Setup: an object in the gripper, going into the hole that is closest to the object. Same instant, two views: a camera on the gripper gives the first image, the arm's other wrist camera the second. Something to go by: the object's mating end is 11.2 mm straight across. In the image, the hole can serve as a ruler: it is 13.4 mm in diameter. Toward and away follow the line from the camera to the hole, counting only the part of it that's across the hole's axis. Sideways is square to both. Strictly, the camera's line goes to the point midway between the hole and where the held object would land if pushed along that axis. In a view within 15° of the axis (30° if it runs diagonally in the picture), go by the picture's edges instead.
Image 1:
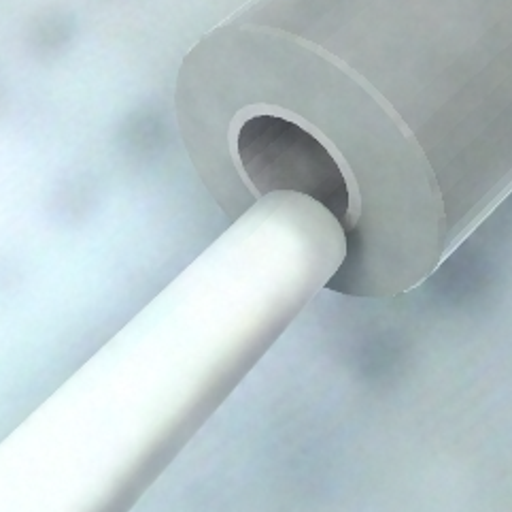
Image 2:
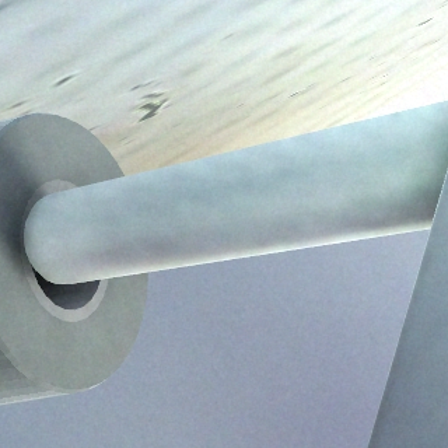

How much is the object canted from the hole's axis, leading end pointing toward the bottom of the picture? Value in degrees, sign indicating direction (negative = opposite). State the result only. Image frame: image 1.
-3
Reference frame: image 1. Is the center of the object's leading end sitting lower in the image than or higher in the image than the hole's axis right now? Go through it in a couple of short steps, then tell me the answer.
Leading end at (308, 222), hole at (290, 172)
Gap along the axis ≈ 1.4 mm
Pushed straight in, it lands at (317, 213)
Its miss has a component of 48.9 px toward the bottom of the picture
Scale that way ≈ 10.21 px/mm
Offset = 48.9 / 10.21 = 4.8 mm
Final answer: lower
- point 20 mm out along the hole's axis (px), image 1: (147, 299)
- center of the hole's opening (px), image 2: (66, 250)
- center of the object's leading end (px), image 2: (48, 240)
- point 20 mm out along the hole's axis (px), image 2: (221, 220)
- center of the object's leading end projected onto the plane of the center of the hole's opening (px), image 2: (38, 243)
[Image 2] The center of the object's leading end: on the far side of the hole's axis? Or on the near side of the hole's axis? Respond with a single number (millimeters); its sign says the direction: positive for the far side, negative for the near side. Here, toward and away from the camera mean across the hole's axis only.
-4.8
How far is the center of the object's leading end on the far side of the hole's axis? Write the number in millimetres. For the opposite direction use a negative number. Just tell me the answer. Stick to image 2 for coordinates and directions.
-4.8
